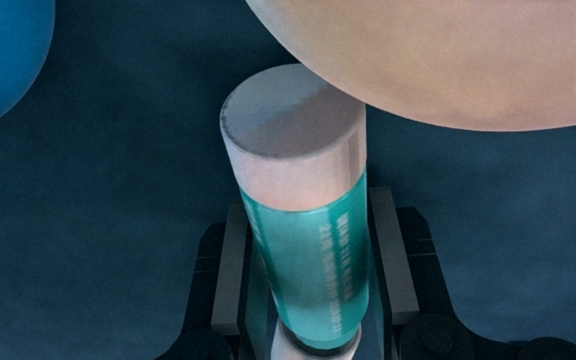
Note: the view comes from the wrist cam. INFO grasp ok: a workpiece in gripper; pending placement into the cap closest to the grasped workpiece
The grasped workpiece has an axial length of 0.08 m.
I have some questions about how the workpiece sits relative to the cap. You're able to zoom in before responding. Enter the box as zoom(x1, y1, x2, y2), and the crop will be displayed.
zoom(210, 40, 530, 360)
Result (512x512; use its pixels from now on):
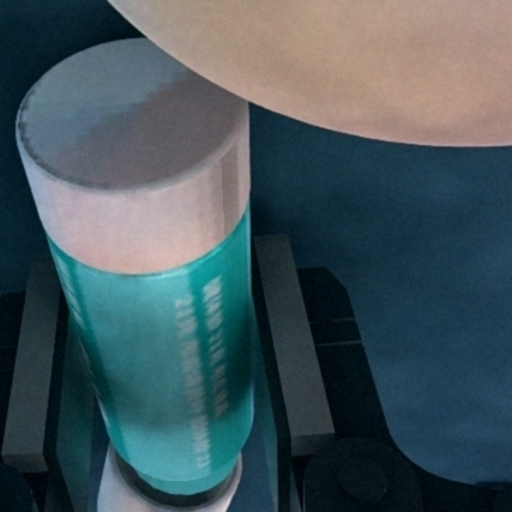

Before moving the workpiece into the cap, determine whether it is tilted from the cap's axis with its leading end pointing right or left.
Right

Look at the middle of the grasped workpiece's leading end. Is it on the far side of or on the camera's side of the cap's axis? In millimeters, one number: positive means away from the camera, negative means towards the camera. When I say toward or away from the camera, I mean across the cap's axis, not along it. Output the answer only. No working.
-2.2

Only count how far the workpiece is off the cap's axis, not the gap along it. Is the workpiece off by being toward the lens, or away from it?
Toward the lens, 2.2 mm.

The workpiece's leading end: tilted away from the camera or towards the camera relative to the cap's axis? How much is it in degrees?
Away, 8.1 degrees

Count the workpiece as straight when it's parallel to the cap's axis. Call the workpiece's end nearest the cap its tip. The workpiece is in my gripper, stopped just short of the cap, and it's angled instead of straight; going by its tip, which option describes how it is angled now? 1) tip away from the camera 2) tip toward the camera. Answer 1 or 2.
1
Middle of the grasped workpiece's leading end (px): (183, 439)
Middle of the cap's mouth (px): (176, 451)
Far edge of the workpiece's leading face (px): (198, 389)
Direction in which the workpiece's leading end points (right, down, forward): [0.13, 0.65, 0.75]
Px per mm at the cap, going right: 5.3
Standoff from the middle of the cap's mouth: 8.6 mm
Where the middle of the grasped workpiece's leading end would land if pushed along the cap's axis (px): (175, 462)
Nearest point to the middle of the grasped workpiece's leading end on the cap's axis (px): (184, 428)
